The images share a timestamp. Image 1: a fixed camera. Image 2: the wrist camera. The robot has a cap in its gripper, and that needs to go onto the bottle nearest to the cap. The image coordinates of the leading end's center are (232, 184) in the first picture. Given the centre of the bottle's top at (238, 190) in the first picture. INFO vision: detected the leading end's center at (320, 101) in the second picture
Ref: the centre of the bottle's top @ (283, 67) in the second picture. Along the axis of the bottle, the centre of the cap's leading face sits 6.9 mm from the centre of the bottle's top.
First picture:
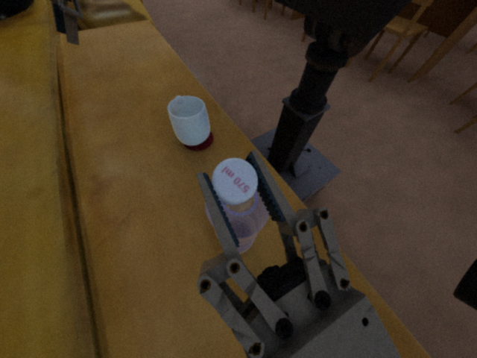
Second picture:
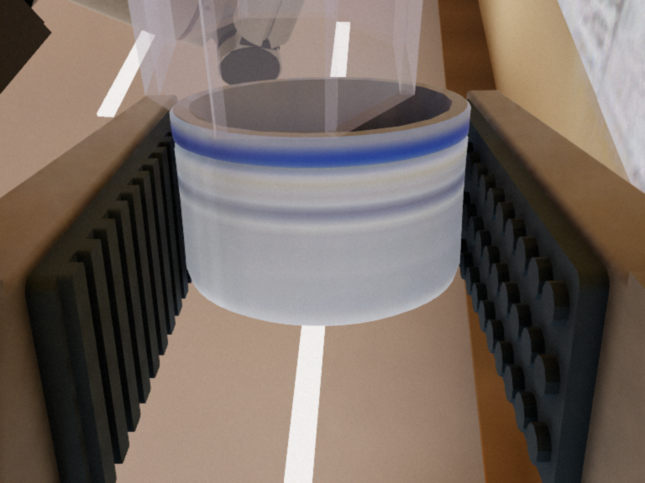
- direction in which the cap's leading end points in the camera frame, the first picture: [-0.16, 0.20, 0.97]
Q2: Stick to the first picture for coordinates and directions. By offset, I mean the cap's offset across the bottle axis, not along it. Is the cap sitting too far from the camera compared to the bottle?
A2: Yes
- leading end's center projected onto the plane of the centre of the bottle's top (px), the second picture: (319, 46)
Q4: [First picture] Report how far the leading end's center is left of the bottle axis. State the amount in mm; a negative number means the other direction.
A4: 5
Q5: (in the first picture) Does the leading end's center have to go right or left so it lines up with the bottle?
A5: right
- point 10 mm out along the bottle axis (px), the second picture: (287, 148)
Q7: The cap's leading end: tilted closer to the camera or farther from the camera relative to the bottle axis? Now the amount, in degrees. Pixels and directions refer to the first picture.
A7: 18 deg farther
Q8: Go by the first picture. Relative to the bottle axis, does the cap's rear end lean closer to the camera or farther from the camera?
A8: closer
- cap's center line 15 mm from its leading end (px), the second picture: (322, 224)
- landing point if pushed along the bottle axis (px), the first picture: (232, 188)
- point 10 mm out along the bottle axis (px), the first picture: (238, 185)
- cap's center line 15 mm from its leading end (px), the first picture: (234, 181)
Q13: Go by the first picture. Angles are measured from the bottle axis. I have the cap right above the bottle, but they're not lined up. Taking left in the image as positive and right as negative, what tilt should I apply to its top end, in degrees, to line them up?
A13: 8°
